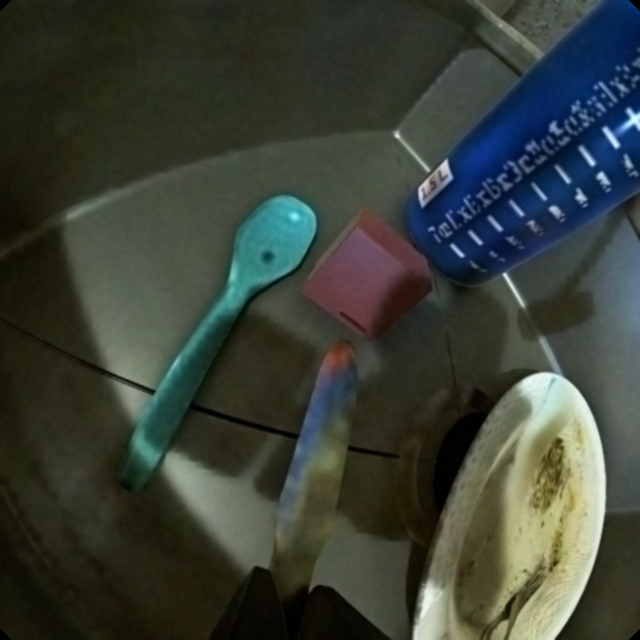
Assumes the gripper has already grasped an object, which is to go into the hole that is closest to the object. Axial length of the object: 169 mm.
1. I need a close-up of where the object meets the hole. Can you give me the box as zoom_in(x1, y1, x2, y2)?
zoom_in(270, 280, 430, 440)
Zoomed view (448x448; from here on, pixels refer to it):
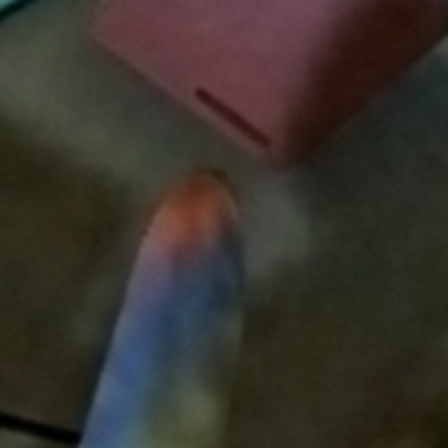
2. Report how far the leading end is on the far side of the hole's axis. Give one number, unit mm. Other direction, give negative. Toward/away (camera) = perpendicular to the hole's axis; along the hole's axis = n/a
2.8
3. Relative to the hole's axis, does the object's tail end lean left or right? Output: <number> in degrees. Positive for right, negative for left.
1
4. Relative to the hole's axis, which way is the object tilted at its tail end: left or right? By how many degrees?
1° right
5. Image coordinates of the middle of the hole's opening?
(233, 118)
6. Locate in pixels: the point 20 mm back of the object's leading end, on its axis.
(194, 272)
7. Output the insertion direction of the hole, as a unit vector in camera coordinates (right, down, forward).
[0.23, -0.57, 0.79]
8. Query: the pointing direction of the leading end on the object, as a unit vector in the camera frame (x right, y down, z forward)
[0.21, -0.57, 0.79]
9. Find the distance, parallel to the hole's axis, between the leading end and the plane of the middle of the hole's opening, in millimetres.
12.7 mm
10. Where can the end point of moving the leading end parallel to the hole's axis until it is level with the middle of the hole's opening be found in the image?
(228, 131)
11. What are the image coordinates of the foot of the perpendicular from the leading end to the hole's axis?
(221, 166)
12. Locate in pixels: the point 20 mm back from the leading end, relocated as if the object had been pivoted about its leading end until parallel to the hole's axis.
(192, 272)
